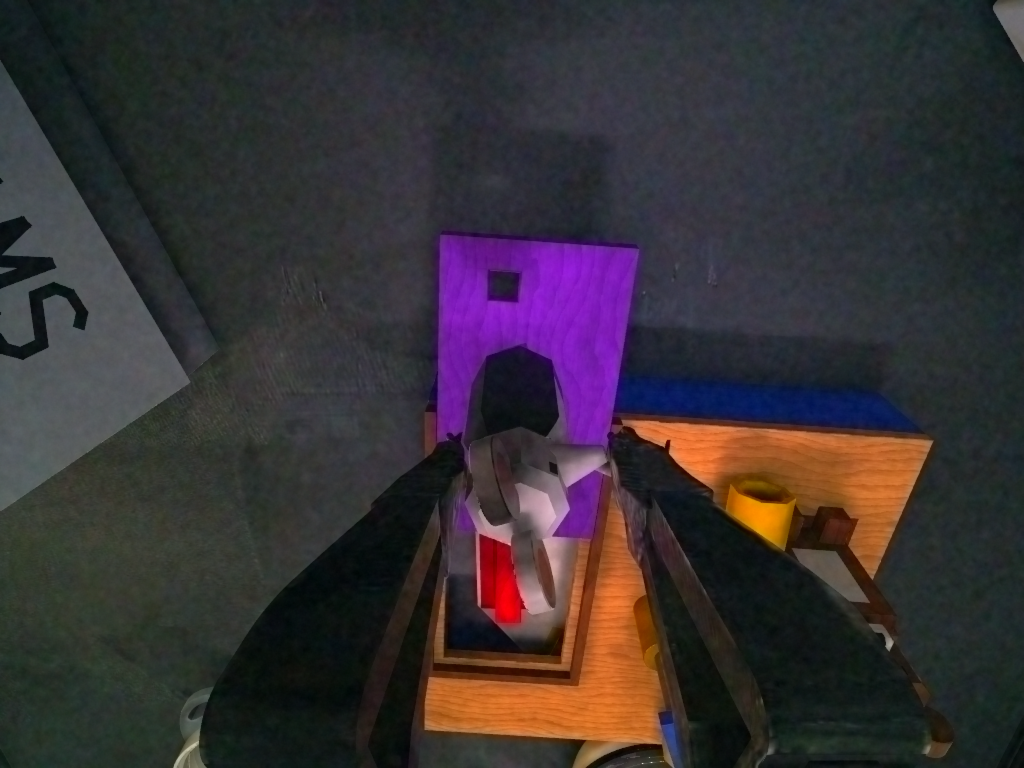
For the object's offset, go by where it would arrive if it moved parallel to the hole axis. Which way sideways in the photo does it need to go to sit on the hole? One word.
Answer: left
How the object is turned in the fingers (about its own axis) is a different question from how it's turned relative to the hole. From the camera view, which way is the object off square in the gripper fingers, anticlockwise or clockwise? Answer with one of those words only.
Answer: anticlockwise
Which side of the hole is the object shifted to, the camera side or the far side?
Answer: The far side, 15 mm.
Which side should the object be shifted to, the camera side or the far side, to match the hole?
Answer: The camera side, 15 mm.
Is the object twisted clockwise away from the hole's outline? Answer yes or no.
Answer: No
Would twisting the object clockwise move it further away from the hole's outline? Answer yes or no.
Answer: No
